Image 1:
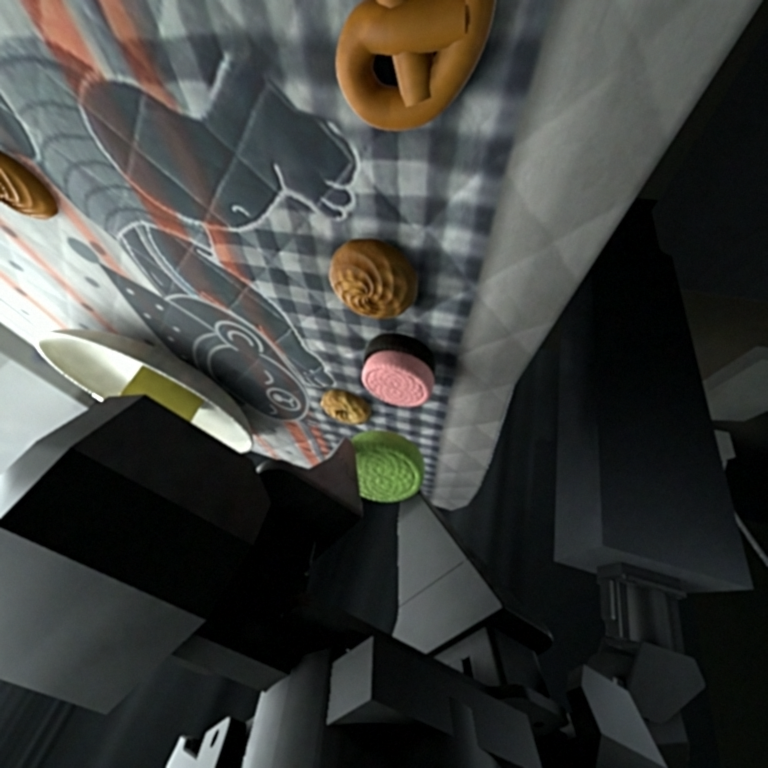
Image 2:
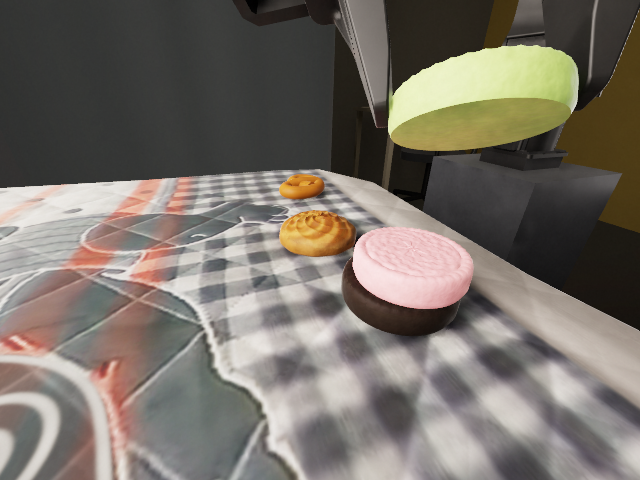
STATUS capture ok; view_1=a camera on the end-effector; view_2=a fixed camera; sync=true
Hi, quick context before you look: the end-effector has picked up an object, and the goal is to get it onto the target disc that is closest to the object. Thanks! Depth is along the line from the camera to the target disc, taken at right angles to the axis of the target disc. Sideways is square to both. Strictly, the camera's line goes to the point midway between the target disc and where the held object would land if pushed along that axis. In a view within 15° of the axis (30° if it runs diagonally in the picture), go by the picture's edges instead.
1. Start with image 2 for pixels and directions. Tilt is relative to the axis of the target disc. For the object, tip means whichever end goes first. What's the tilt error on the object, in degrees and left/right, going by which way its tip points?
9.6° right

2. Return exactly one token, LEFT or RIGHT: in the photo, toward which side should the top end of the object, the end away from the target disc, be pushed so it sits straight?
RIGHT

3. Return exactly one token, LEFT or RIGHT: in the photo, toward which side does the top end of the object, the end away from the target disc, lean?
LEFT

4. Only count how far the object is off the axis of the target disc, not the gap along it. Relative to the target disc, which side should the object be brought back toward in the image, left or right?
Left

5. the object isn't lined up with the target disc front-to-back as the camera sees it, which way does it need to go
back, away from the camera

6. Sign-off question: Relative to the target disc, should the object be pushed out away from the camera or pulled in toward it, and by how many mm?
Out away from the camera, 2 mm

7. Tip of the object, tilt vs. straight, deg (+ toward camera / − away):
21.5°

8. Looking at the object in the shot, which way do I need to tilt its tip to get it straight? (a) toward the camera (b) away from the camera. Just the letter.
b
